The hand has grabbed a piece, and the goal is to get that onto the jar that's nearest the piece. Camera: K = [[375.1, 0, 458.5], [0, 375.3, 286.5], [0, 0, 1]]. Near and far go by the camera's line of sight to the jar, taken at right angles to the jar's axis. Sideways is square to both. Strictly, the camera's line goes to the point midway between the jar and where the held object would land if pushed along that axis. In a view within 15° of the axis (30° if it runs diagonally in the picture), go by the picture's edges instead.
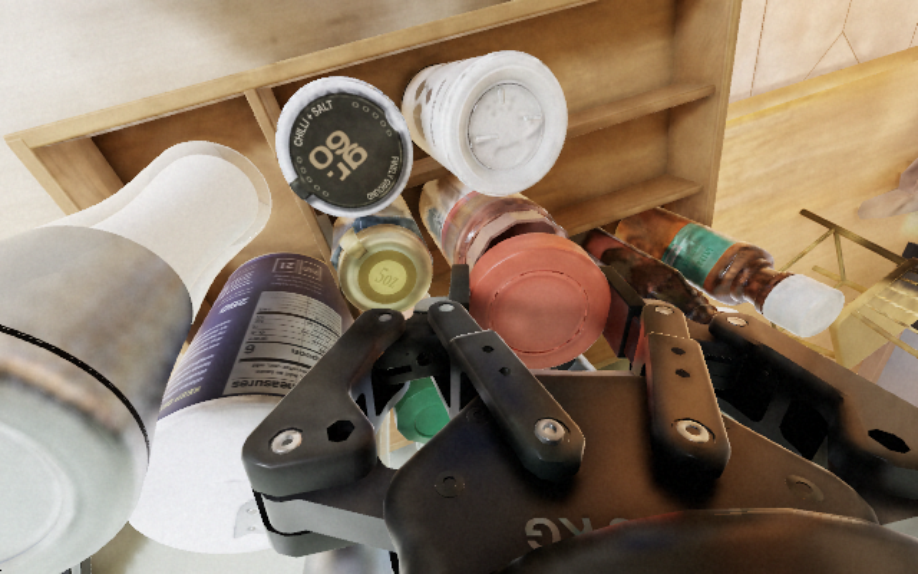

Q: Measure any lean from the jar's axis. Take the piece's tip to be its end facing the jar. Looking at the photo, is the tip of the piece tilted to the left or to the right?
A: To the right.
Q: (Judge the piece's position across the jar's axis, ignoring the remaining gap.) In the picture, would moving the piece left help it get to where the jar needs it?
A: No
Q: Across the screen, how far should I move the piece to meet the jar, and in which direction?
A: 5.1 mm to the right
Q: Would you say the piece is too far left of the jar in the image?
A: Yes
